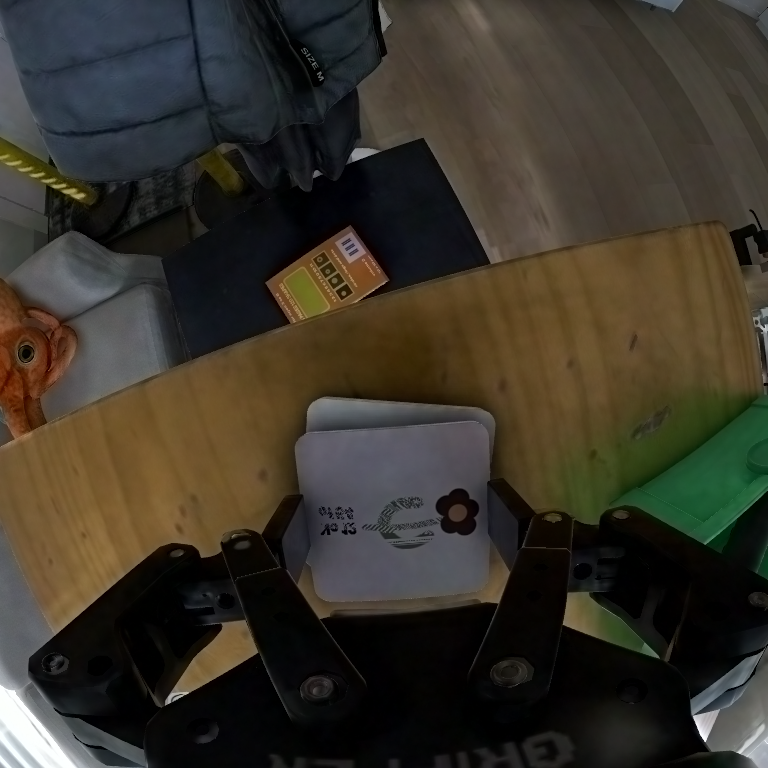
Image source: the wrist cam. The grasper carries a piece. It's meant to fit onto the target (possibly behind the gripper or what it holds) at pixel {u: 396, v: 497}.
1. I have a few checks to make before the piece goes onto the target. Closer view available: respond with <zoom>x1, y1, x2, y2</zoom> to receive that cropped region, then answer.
<zoom>300, 300, 680, 680</zoom>
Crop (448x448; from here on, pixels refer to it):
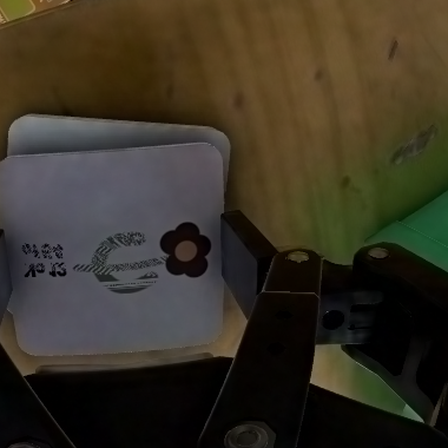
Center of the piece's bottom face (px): (114, 257)
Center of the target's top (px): (113, 232)
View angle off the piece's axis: 23.0°
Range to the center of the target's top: 14.4 cm
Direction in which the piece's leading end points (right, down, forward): [0.01, -0.05, 1.00]
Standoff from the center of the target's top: 2.4 mm
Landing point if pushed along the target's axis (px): (114, 254)

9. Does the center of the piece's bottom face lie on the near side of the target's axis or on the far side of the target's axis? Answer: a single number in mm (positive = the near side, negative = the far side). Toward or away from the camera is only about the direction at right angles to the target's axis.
-7.6

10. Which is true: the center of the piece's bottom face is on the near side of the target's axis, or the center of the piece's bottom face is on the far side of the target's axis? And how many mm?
Far side, 7.6 mm

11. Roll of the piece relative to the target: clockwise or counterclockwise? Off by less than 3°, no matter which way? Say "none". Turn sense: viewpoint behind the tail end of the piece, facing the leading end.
Counterclockwise

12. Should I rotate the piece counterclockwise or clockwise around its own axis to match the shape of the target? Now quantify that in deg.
Clockwise, 9.1°
